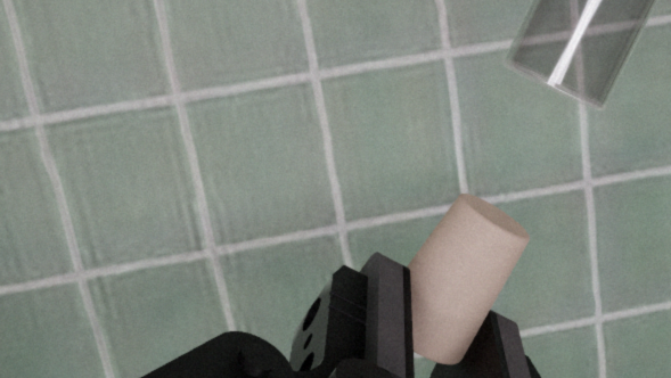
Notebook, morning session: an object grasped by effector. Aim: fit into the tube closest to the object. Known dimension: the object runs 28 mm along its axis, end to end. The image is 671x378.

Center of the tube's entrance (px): (552, 87)
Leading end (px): (495, 215)
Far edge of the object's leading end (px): (499, 207)
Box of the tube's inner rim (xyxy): [507, 67, 596, 108]
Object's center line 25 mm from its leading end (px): (425, 323)
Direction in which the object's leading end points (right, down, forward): [0.52, -0.83, -0.21]
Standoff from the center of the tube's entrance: 25.5 mm
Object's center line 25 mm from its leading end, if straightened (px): (439, 331)
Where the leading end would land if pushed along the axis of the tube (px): (556, 88)
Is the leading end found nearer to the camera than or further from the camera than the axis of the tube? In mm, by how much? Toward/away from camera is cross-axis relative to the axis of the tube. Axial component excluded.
Can't tell exactly from this view: probably between 5.0 mm nearer and 15.0 mm further. A closer look or another angle would help.
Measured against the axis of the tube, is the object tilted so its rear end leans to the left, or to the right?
Left
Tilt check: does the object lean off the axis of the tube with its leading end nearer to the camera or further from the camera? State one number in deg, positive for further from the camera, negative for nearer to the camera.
0
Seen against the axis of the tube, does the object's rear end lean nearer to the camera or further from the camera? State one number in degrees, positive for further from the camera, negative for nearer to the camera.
0
